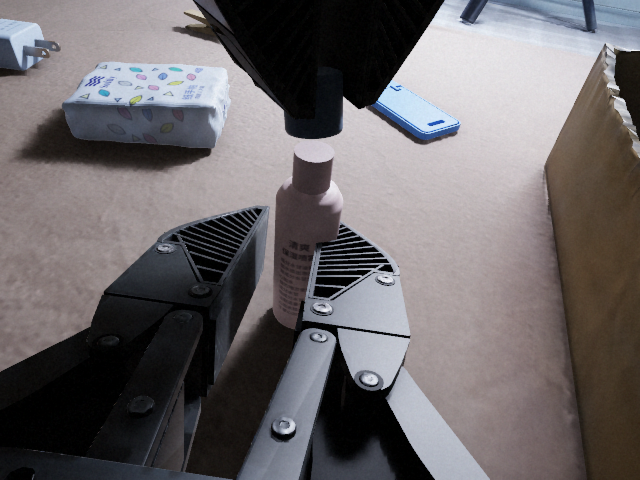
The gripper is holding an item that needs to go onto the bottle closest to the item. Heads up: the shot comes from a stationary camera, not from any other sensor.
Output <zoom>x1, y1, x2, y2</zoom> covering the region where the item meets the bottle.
<zoom>270, 100, 370, 200</zoom>
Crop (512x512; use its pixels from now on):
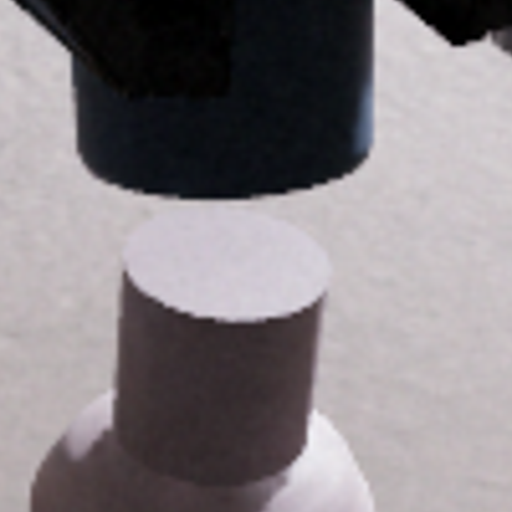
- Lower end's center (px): (226, 161)
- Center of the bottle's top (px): (227, 261)
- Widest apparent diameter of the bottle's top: 208 px
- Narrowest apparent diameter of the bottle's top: 110 px
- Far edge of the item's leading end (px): (233, 120)
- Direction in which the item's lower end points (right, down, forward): [0.03, 0.86, 0.50]
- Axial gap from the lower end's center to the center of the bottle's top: 8.3 mm
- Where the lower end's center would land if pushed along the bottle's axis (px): (213, 299)
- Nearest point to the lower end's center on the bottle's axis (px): (239, 125)
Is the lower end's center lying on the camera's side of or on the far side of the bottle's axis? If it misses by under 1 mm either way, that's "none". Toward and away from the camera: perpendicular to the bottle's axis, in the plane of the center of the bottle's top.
Camera's side
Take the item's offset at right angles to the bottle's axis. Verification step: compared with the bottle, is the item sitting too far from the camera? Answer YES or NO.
NO
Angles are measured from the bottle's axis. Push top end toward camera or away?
toward
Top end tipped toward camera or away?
away
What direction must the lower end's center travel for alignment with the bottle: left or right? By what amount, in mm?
0.5 mm right
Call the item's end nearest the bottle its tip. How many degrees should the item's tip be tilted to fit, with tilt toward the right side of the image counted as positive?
-7°
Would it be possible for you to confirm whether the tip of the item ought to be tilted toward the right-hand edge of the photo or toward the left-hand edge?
It ought to be tilted toward the left-hand edge.
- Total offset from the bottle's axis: 4.0 mm
